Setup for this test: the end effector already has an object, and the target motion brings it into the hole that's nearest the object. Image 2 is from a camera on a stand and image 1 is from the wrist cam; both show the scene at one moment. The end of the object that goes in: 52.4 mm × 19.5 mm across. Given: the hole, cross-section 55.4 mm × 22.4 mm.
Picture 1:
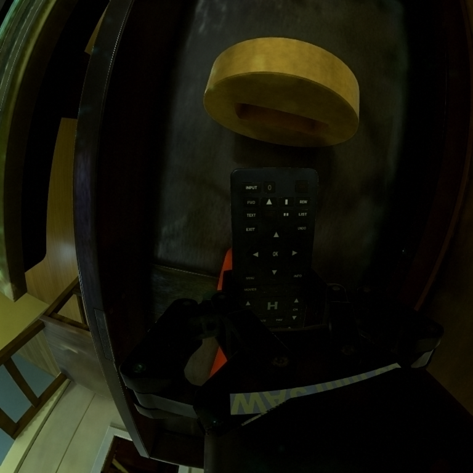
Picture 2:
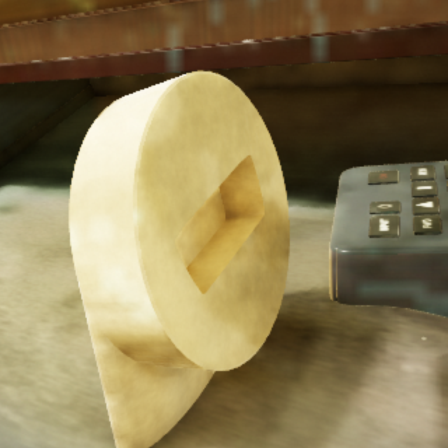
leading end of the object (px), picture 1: x=273, y=167
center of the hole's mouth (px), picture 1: x=279, y=119
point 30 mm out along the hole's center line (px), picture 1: x=272, y=165
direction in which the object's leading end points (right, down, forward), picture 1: [-0.02, -0.96, -0.28]
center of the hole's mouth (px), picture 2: x=225, y=222
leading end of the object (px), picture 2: x=333, y=234
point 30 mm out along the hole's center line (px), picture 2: x=329, y=209
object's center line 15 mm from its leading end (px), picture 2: x=398, y=231
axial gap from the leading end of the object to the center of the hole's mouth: 28.6 mm
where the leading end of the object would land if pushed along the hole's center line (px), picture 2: x=236, y=243
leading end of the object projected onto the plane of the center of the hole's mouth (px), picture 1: x=280, y=125
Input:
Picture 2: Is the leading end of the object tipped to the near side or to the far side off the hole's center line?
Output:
near side
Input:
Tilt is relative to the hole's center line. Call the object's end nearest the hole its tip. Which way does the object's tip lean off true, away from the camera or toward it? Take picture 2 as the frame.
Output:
Toward
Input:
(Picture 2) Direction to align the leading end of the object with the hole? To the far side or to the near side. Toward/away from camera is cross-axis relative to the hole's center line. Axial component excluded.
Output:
near side
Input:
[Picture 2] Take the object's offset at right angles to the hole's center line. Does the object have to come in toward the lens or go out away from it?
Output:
in
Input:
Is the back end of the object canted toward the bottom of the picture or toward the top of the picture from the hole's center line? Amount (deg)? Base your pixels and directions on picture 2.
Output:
down, 5°
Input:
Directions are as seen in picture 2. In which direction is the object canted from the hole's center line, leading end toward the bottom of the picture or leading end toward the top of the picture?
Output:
up
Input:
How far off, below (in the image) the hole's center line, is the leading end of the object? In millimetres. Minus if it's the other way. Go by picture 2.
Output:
+7.0
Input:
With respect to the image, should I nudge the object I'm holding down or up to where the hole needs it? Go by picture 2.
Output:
up
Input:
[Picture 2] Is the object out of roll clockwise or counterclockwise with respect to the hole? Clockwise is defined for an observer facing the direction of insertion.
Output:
clockwise
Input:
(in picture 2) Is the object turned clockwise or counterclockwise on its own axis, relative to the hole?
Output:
clockwise
